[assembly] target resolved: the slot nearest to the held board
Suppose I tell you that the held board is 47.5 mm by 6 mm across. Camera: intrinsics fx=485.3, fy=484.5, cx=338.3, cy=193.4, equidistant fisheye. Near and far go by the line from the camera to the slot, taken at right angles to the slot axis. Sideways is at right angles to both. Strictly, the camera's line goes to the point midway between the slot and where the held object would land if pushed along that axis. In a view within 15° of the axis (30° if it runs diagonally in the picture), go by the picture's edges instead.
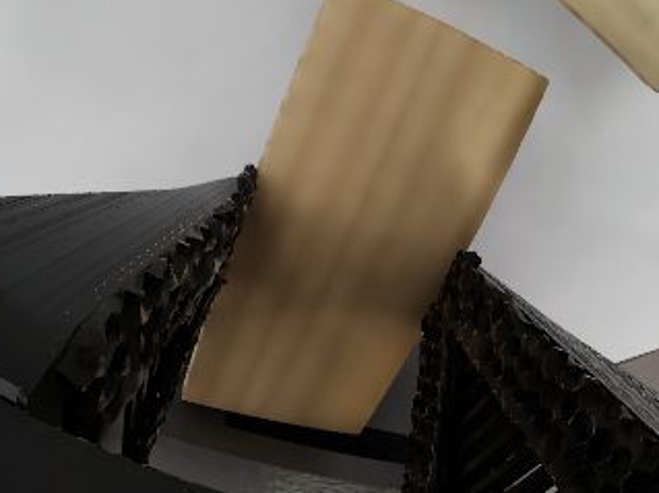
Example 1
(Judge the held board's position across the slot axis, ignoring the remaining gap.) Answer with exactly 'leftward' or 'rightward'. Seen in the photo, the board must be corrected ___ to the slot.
rightward
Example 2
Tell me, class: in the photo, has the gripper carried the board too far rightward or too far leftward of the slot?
It has carried it too far leftward.
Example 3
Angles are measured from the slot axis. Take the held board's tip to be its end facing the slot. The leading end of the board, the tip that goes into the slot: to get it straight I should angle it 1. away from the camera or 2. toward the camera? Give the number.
1
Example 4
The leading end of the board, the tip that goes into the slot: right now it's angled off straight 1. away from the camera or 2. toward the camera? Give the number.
2
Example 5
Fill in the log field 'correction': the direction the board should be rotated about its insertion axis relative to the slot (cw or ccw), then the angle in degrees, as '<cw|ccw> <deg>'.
cw 4.8
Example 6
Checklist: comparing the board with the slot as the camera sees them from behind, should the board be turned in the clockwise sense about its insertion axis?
Yes
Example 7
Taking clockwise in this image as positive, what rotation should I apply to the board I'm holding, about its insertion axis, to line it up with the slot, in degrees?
+4.8°
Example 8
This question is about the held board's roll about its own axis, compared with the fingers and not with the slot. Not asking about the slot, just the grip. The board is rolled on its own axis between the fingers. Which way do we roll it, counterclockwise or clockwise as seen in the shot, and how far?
Clockwise, 9.2°
